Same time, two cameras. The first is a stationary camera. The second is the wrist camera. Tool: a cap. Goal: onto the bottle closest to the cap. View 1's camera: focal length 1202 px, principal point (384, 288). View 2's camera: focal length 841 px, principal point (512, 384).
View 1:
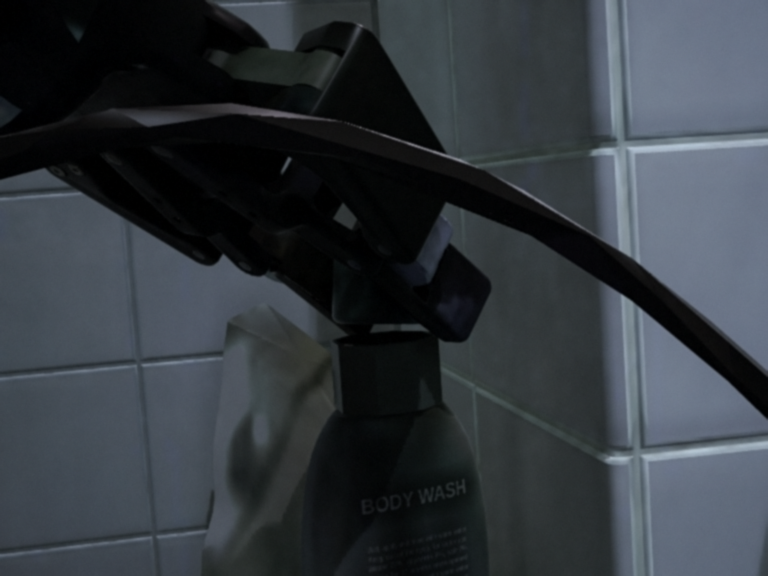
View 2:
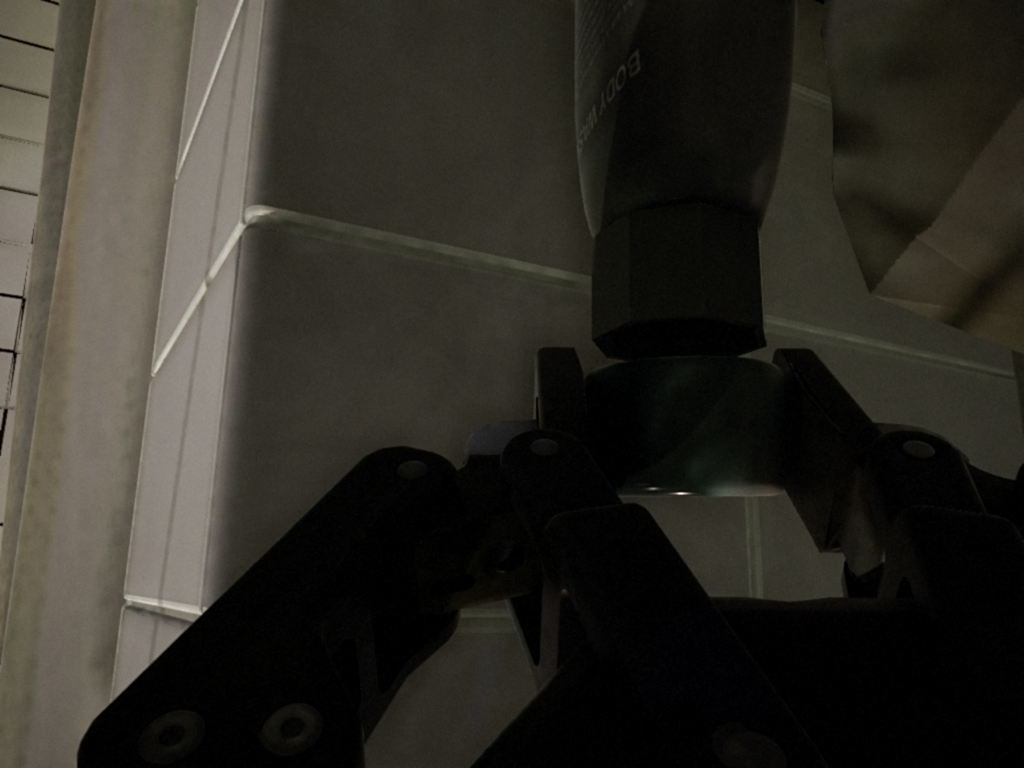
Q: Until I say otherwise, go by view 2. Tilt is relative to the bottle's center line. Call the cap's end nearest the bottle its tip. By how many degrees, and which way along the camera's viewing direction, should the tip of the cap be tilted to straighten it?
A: 7° away from the camera

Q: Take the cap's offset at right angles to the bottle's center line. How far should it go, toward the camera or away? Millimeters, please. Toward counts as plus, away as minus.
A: +5.5 mm

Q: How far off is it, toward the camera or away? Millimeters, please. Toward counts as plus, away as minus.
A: -5.5 mm

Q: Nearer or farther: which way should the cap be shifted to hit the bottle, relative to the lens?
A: Nearer
